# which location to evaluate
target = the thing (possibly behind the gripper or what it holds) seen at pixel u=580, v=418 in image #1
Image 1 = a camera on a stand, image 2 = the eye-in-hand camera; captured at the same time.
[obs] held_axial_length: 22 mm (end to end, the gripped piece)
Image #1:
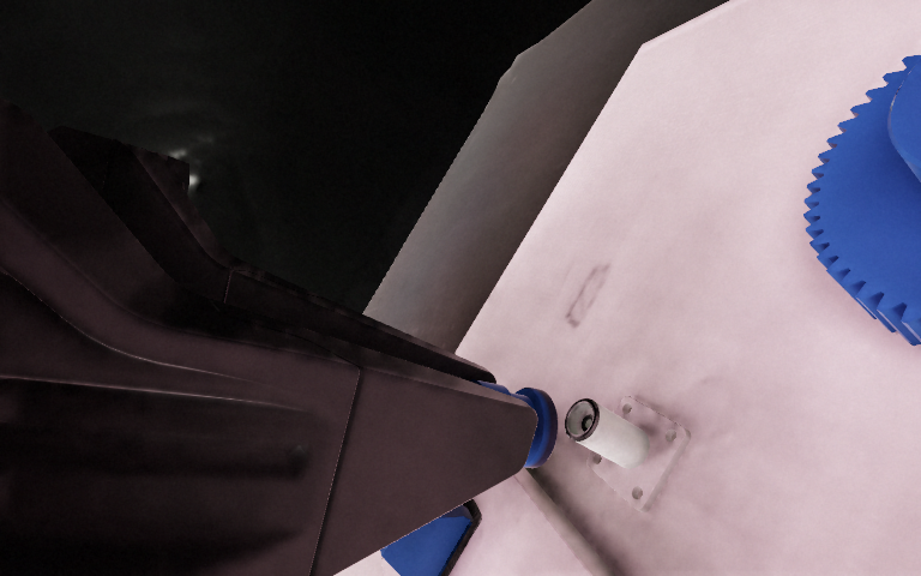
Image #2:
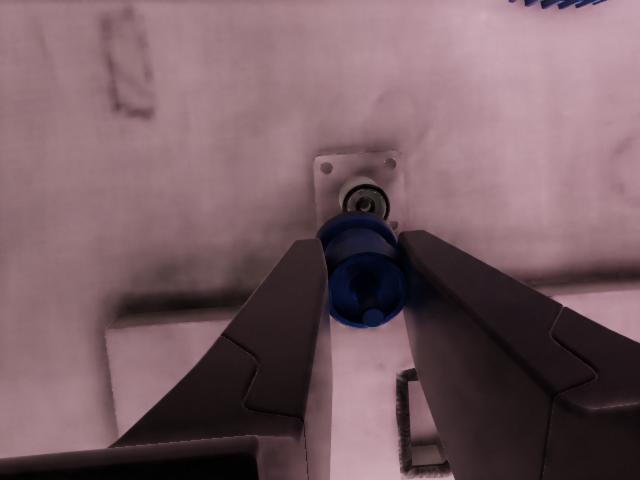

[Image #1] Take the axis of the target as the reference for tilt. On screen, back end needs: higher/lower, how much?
Higher, 15°

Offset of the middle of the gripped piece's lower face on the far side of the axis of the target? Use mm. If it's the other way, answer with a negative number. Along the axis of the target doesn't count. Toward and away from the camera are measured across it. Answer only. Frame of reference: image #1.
3.6

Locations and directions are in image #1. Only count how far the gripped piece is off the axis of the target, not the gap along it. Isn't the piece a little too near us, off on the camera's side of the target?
No

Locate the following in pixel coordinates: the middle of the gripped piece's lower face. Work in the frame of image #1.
(536,427)

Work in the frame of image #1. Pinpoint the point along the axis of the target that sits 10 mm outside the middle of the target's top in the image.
(541,396)

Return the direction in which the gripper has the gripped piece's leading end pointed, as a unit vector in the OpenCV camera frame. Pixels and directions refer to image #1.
[0.89, 0.25, 0.38]

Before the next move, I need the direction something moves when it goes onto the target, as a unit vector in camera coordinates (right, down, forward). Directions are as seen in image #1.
[0.79, 0.50, 0.35]

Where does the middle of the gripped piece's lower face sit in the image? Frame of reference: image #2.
(354,248)

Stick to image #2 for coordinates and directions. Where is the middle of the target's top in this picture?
(366,208)

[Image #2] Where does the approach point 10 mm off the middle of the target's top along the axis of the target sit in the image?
(371,216)

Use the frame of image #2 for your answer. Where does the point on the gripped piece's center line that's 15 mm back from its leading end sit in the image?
(366,292)

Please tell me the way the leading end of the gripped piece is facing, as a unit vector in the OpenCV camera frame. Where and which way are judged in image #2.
[-0.07, -0.43, 0.90]

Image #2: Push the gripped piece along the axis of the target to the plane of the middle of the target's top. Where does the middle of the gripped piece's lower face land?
(352,242)

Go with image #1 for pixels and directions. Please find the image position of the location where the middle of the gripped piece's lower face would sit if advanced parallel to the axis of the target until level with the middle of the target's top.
(556,438)
